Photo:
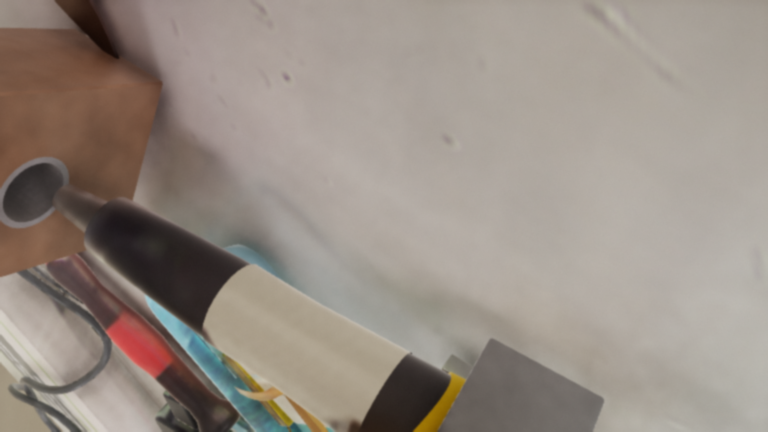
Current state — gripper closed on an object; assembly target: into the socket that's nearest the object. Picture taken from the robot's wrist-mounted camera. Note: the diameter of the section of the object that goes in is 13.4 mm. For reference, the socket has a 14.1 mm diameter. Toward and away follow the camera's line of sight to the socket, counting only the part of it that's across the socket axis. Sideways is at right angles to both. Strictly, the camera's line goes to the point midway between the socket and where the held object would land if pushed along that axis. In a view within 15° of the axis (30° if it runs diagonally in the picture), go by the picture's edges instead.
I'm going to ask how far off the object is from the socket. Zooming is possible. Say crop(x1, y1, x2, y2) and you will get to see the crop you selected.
crop(0, 90, 280, 370)
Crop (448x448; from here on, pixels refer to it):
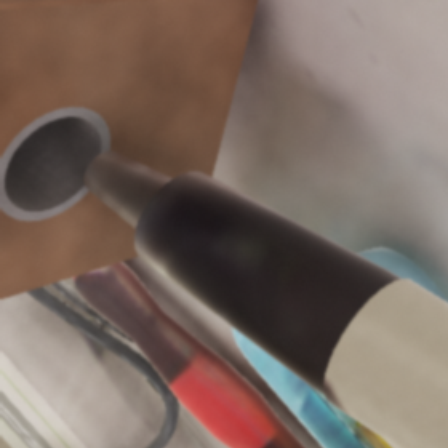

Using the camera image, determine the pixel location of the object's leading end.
[102, 171]

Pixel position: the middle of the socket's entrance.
[54, 164]

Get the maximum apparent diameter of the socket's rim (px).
113

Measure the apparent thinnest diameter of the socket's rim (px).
75

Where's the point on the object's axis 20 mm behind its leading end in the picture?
[216, 243]

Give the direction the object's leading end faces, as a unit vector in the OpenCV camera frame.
[-0.84, -0.46, 0.27]

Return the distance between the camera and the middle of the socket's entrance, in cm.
16.3 cm

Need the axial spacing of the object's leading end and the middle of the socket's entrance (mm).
4.8

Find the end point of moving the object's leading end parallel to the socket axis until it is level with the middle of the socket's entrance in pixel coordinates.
[78, 153]

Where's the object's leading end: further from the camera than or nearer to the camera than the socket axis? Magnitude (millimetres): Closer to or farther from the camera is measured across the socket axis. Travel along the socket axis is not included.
2.0 mm further

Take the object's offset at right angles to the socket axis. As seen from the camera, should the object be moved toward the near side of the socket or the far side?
near

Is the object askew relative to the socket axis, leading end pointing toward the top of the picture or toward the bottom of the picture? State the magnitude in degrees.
3° down

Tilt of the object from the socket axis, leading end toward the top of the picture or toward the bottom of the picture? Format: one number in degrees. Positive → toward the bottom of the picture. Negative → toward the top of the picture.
+3

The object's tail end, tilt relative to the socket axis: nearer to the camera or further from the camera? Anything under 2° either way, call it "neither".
neither

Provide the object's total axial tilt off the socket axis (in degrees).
3
